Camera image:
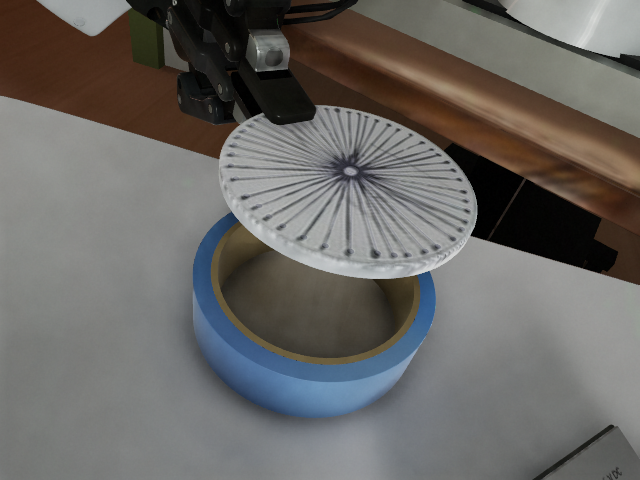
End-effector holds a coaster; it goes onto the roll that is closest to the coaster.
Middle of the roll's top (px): [318, 271]
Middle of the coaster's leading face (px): [347, 185]
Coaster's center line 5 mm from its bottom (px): [350, 175]
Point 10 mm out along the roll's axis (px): [323, 254]
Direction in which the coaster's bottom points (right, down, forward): [-0.19, 0.71, 0.68]
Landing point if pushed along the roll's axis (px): [336, 225]

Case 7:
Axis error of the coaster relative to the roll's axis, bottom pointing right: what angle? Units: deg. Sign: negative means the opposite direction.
-0.2

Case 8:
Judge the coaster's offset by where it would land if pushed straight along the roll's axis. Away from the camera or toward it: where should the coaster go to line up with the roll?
Toward it

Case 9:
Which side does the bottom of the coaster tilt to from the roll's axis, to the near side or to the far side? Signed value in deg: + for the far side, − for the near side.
-0.5

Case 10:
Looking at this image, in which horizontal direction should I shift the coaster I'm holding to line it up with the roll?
To the left.

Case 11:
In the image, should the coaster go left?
Yes
